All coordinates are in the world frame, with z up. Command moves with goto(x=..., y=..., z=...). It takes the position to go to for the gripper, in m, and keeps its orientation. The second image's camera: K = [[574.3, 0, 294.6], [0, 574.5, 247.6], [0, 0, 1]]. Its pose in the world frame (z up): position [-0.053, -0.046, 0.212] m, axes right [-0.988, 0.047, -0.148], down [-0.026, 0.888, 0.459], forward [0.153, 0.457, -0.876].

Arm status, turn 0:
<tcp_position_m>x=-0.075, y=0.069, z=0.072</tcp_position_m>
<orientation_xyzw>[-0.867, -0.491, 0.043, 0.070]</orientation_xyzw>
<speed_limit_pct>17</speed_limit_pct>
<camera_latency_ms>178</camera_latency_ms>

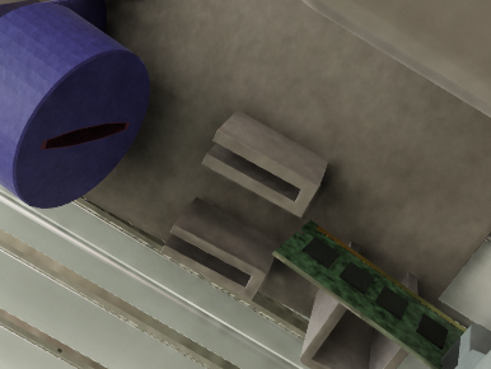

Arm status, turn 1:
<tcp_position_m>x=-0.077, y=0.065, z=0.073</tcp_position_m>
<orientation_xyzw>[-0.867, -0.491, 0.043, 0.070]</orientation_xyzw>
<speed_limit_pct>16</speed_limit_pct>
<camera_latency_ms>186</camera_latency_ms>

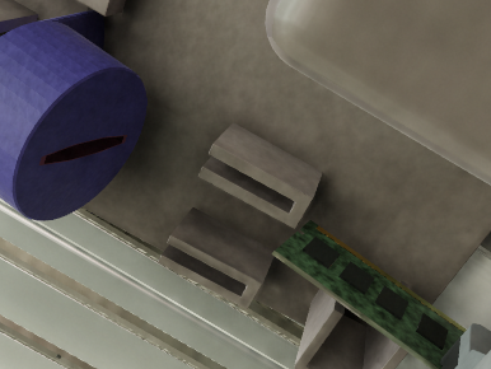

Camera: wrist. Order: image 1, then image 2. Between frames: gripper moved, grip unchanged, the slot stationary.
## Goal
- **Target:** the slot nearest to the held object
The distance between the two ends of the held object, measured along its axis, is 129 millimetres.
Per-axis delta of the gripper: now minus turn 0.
x=-0.002, y=-0.004, z=0.001
